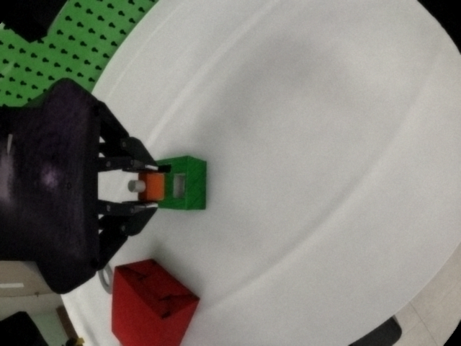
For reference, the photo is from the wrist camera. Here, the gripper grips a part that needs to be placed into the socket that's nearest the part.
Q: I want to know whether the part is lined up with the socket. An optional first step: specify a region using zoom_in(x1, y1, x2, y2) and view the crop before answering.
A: zoom_in(100, 140, 200, 240)
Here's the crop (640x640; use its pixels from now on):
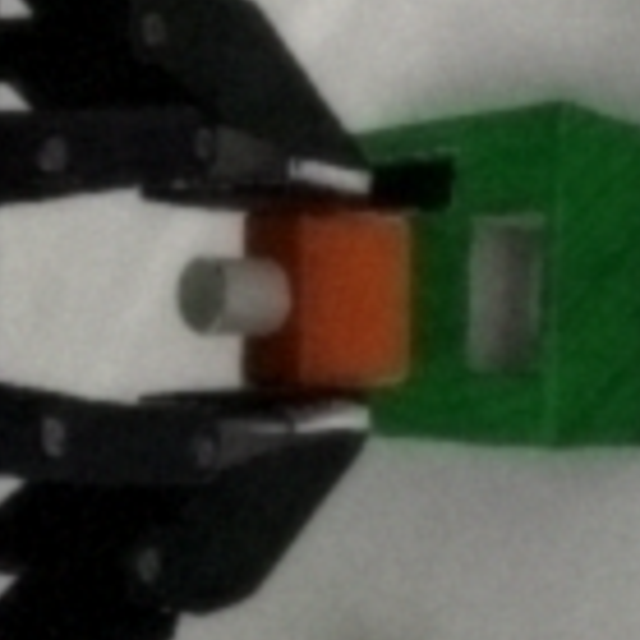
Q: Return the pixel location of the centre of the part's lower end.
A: (382, 299)
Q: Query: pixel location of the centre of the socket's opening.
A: (501, 293)
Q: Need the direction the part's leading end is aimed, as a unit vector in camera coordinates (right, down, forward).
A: [0.34, 0.07, 0.94]
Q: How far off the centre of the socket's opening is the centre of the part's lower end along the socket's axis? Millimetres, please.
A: 26.2 mm
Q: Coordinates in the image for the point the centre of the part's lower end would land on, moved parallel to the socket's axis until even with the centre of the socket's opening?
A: (500, 311)
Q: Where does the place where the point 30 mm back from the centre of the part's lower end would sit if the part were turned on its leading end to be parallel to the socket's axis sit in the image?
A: (216, 281)
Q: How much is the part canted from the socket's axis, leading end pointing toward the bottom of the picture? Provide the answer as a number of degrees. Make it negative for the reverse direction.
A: -3.1
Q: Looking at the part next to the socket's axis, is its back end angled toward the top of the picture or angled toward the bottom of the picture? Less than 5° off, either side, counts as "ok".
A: ok
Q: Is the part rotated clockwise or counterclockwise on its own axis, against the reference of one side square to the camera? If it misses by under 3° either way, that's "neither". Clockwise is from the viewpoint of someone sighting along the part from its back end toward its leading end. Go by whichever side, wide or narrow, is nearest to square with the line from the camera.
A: neither
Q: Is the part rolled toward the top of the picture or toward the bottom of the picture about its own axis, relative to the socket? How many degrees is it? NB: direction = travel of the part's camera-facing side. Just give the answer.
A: Down, 0.9°
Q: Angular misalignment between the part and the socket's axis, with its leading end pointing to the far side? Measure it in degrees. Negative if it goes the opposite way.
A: 7.7
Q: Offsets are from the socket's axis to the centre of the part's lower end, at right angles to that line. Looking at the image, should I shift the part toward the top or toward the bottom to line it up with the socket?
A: Shift it toward the top of the image.
